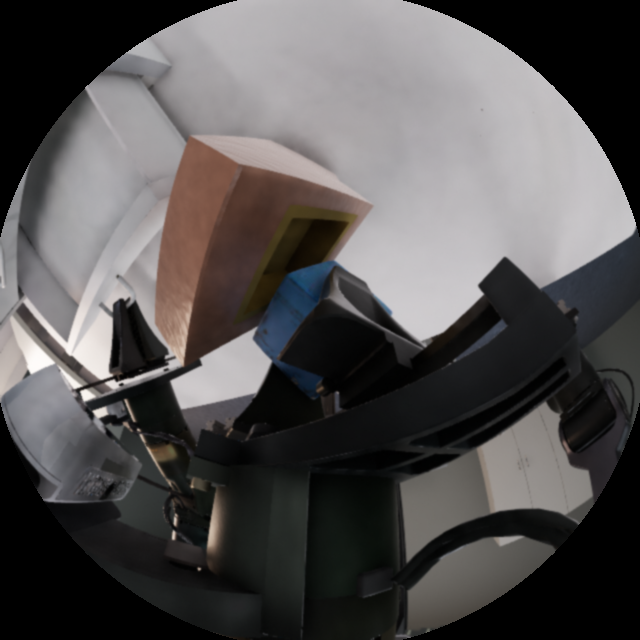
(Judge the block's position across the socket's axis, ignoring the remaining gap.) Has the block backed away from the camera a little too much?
Yes
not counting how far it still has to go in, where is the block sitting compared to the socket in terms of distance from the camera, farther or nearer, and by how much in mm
farther, 22 mm
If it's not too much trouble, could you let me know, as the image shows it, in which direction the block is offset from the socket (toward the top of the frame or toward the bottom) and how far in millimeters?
Toward the bottom of the frame, 16 mm
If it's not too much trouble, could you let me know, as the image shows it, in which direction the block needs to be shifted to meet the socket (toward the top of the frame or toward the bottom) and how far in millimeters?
Toward the top of the frame, 16 mm
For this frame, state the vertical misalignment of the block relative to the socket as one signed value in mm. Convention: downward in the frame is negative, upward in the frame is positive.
-16 mm
